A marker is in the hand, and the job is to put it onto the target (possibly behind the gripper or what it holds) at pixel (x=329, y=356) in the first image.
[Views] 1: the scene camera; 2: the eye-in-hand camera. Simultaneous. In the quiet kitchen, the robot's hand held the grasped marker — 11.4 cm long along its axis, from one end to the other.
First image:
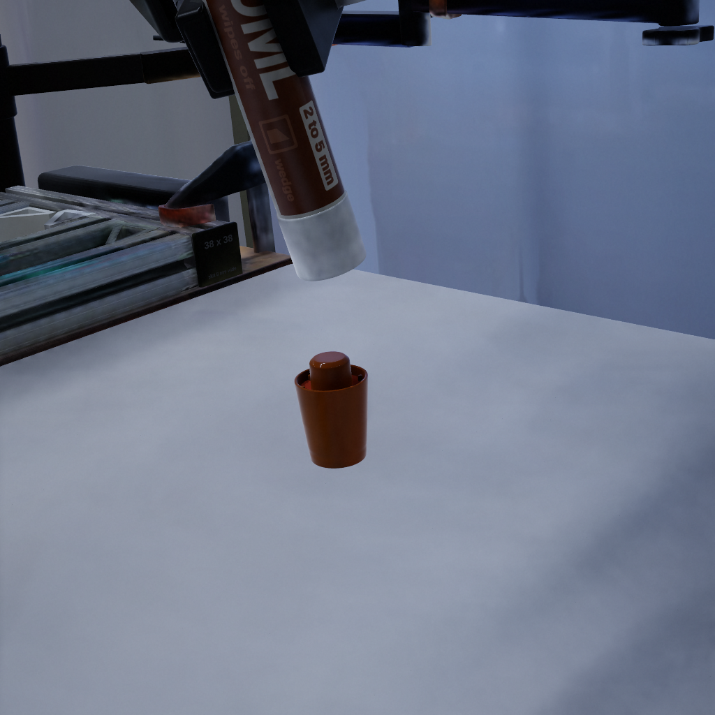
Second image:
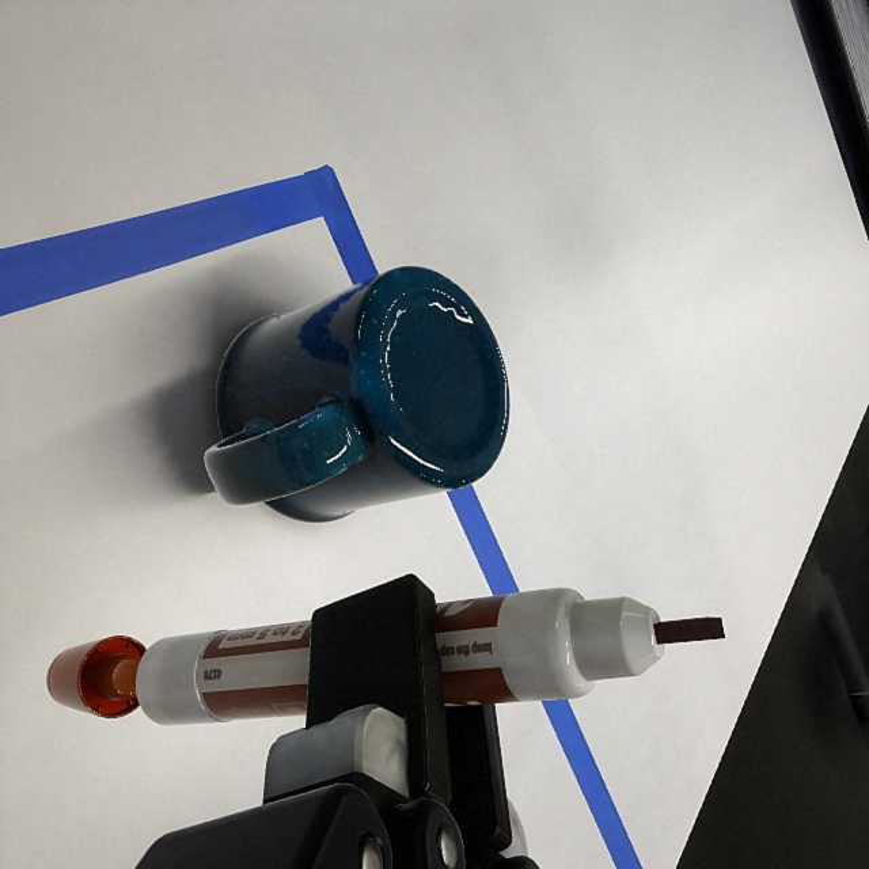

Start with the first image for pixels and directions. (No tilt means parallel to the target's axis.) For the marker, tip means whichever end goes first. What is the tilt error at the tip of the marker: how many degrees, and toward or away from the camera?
6° away from the camera
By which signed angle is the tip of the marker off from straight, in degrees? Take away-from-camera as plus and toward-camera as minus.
+6°
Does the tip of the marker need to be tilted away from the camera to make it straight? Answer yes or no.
no
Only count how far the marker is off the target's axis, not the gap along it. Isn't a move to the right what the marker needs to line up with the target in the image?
No
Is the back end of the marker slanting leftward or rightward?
It slants leftward.
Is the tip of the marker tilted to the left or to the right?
The tip is tilted to the right.
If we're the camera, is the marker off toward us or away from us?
away from us
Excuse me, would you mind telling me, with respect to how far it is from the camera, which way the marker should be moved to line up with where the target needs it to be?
Nearer the camera
